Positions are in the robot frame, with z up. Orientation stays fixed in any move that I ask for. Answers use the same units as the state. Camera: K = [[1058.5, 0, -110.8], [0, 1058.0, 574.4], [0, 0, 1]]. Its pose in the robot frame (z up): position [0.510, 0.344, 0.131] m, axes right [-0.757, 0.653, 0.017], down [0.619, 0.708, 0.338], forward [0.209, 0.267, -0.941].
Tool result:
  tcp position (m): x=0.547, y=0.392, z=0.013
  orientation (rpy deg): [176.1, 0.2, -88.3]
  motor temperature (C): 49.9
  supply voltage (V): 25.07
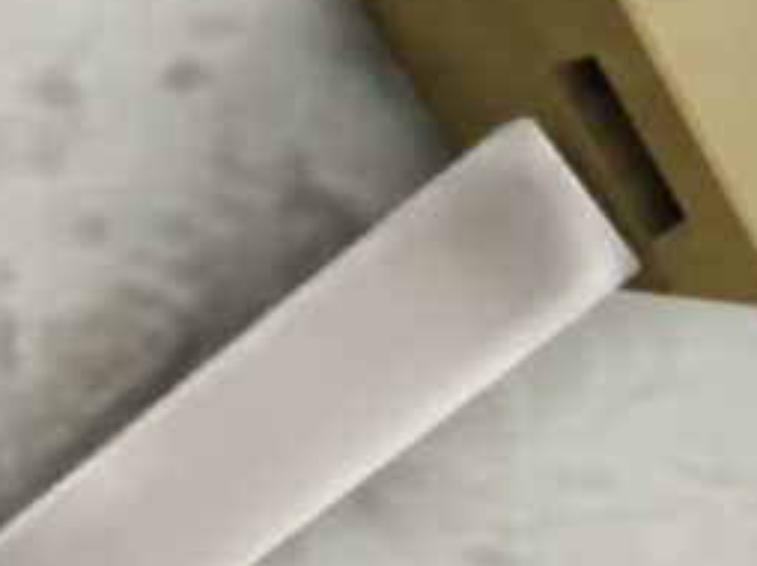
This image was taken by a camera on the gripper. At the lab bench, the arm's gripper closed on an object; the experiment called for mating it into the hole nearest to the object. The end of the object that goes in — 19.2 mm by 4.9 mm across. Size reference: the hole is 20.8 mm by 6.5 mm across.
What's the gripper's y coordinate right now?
0.392 m

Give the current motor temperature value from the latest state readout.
49.9 C

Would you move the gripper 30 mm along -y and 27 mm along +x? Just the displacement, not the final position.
x=0.027, y=-0.030, z=0.000

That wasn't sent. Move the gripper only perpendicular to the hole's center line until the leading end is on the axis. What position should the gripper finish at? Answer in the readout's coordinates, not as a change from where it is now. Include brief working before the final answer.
Now at x=0.547, y=0.392, z=0.013
Move by x=0.000, y=-0.003, z=0.007
x: 0.547 + 0.000 = 0.547
y: 0.392 - 0.003 = 0.389
z: 0.013 + 0.007 = 0.020
Answer: x=0.547, y=0.389, z=0.020
